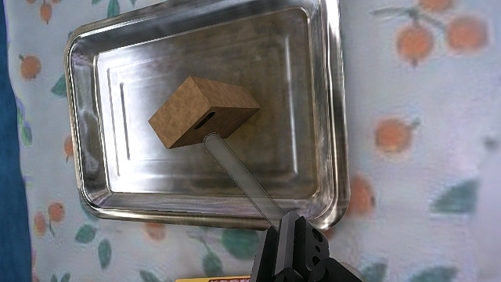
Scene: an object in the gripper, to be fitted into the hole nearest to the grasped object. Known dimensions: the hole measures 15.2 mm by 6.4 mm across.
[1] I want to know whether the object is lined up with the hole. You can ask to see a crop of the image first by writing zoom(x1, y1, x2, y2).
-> zoom(140, 80, 250, 190)
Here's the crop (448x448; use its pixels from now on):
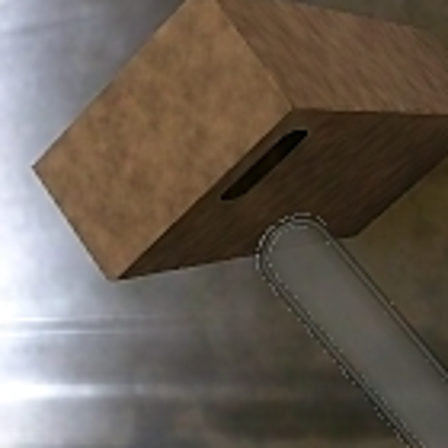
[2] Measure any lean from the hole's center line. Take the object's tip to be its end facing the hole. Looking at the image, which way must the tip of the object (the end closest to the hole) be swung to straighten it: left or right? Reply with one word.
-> right
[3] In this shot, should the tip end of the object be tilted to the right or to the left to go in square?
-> It should be tilted to the right.
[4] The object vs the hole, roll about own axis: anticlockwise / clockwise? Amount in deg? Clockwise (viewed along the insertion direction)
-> 25 deg clockwise
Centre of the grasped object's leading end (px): [273, 226]
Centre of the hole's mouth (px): [264, 165]
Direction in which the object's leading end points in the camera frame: [-0.65, -0.75, 0.13]
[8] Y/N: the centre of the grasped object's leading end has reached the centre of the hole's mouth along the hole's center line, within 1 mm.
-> No
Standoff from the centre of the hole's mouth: 8.2 mm
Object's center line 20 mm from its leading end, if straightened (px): [359, 347]
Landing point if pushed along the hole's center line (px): [239, 178]
